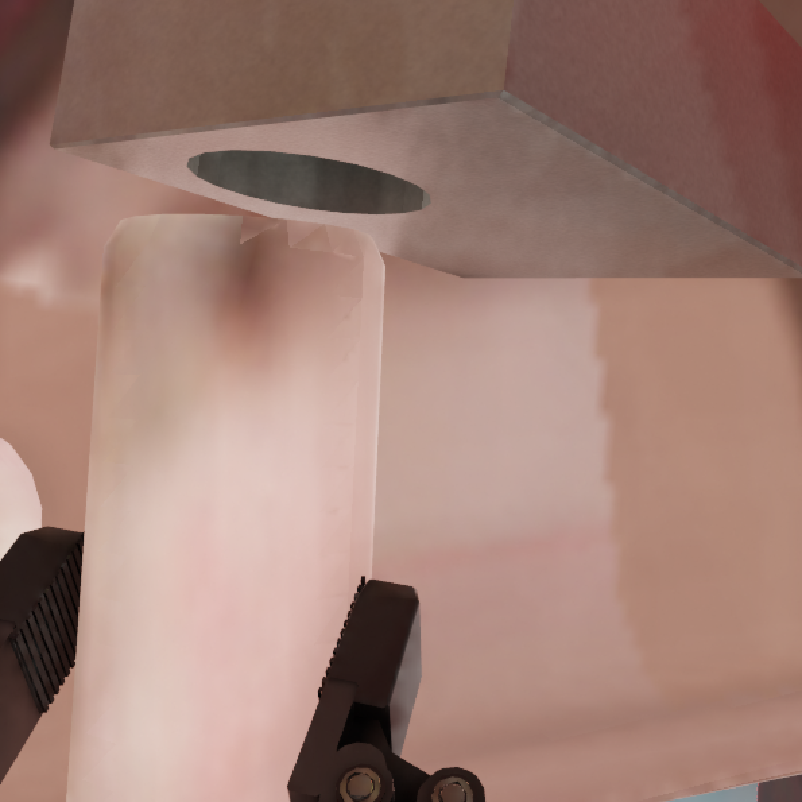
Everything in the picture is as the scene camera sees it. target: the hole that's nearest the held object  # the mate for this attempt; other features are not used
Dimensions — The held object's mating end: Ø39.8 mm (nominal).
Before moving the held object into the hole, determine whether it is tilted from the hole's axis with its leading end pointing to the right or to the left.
left
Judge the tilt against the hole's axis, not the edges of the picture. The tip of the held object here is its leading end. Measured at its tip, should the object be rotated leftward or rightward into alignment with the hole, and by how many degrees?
Rightward, 4.8°
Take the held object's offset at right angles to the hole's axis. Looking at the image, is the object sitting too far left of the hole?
Yes
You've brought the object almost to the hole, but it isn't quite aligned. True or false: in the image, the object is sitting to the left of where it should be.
True
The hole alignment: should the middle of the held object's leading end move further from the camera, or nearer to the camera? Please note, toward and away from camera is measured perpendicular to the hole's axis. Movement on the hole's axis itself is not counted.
further
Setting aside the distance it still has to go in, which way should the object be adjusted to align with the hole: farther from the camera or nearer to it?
Farther
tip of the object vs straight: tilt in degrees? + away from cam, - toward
-3.0°
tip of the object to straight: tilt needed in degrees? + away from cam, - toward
+3.0°
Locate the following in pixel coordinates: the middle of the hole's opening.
(311, 185)
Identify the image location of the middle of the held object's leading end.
(250, 232)
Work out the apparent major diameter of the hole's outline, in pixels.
245
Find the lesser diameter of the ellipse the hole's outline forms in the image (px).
52
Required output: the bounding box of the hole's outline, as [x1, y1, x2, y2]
[187, 150, 430, 214]
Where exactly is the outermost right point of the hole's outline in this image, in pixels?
(432, 204)
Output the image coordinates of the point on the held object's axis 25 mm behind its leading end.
(240, 404)
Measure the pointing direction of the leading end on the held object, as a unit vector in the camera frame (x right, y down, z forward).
[0.03, -1.00, 0.08]
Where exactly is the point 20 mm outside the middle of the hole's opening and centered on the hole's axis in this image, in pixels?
(295, 302)
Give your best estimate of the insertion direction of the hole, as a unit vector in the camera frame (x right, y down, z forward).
[0.10, -0.98, 0.15]
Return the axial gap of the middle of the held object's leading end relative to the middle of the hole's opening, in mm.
12.9
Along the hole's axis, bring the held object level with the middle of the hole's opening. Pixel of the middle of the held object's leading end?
(262, 146)
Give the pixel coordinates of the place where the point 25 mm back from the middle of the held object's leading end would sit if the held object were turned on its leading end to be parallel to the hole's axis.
(225, 403)
